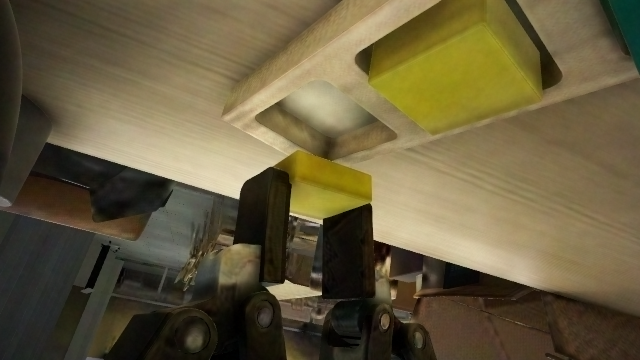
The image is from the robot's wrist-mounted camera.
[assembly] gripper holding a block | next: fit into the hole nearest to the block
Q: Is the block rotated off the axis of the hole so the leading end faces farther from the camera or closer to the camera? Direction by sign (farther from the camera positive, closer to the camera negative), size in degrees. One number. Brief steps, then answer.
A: Leading end at (311, 175)
10 mm back along its center line: (310, 201)
If it were straight, that would be at (306, 200)
The difference has a component of 0.1 px farther from the camera
At about 0.92 px/mm, that's 0.1 / 0.92 = 0.1 mm
Its tail end leans asin(0.1 / 10) = 1° that way, so its leading end points closer to the camera
Answer: -1
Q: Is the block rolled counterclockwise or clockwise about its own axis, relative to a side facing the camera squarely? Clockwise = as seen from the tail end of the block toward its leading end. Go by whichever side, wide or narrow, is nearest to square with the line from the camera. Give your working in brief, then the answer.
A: Across its leading end, its midline runs from (273, 163) to (345, 186)
Square to the camera, that would run from (268, 173) to (354, 178)
So it's rolled about 33° clockwise
Answer: Clockwise
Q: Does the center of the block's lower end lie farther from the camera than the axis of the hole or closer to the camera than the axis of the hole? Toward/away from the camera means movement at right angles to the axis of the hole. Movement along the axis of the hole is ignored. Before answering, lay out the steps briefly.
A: Leading end at (311, 175), hole at (324, 127)
Gap along the axis ≈ 14.5 mm
Pushed straight in, it lands at (318, 142)
Its miss has a component of 15.8 px farther from the camera
Scale that way ≈ 1.34 px/mm
Offset = 15.8 / 1.34 = 11.8 mm
Answer: Farther
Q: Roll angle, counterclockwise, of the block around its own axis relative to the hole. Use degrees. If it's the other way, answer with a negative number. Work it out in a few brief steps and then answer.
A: Across its leading end, its midline runs from (273, 163) to (345, 186)
Matched to the hole, that would run from (276, 162) to (342, 187)
So it's rolled about 6° counterclockwise
Answer: 6
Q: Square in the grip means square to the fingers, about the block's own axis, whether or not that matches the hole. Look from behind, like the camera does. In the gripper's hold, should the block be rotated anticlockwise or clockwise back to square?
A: It should be rotated clockwise by 5 degrees.
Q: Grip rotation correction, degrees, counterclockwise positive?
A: -5°
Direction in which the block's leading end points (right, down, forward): [0.04, -0.92, 0.38]
